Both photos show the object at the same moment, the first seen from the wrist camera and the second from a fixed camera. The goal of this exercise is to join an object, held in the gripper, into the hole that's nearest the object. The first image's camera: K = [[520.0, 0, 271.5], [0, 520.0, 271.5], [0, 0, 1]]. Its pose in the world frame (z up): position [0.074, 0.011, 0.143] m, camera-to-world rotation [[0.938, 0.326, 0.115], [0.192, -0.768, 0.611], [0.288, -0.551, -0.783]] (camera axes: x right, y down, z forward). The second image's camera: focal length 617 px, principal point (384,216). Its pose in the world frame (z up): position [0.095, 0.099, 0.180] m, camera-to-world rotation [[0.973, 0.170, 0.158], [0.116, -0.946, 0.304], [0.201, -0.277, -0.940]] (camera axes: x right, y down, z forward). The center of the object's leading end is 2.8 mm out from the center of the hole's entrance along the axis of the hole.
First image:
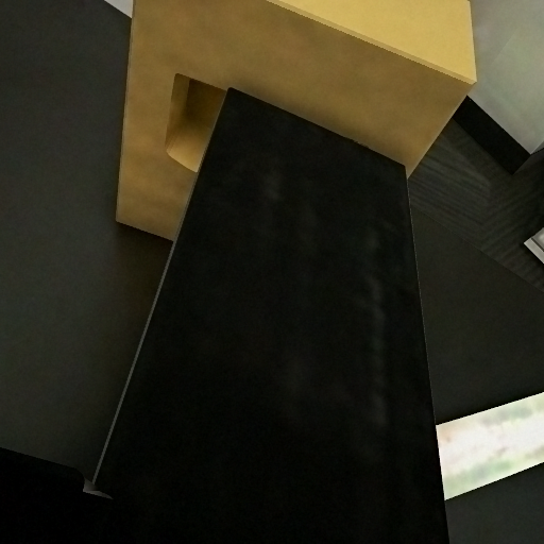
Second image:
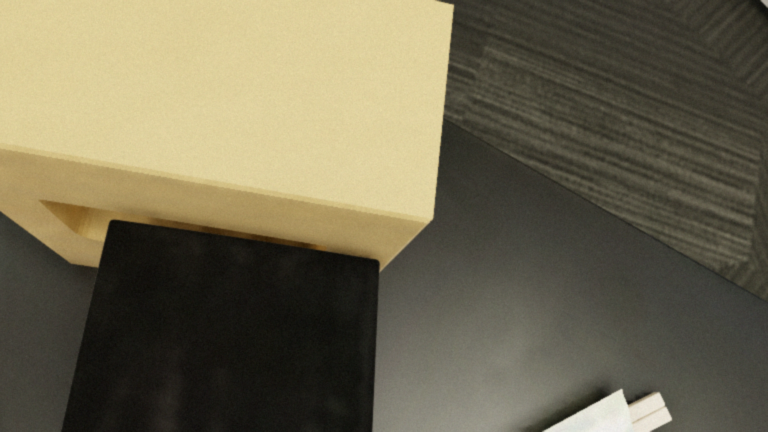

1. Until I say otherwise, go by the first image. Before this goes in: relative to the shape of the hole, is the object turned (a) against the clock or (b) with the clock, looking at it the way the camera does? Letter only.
b

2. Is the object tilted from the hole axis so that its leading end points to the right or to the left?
Left

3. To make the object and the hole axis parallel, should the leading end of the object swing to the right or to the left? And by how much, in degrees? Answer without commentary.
4° right

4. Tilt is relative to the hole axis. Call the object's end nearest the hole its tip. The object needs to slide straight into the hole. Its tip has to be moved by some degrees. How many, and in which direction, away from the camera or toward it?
6 degrees, toward the camera.
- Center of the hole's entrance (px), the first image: (259,153)
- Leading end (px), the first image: (298,165)
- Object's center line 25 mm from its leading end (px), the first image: (291,222)
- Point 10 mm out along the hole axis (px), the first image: (252,175)
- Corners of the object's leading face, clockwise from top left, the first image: (229,83), (407,162), (354,232), (196,168)
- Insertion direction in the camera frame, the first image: [0.19, -0.77, 0.61]
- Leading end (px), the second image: (245,260)
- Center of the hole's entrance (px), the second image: (194,242)
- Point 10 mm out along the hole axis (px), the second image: (184,286)
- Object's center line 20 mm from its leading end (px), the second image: (232,351)
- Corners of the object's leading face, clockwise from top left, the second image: (109,216), (381,255), (347,292), (121,264)
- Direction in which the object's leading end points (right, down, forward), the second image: [0.04, -0.92, 0.40]
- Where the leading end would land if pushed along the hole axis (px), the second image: (248,248)
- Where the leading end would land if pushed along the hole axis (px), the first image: (300,159)

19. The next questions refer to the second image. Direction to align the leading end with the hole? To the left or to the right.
Left

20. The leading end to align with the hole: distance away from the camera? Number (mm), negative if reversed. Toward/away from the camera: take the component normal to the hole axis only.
4
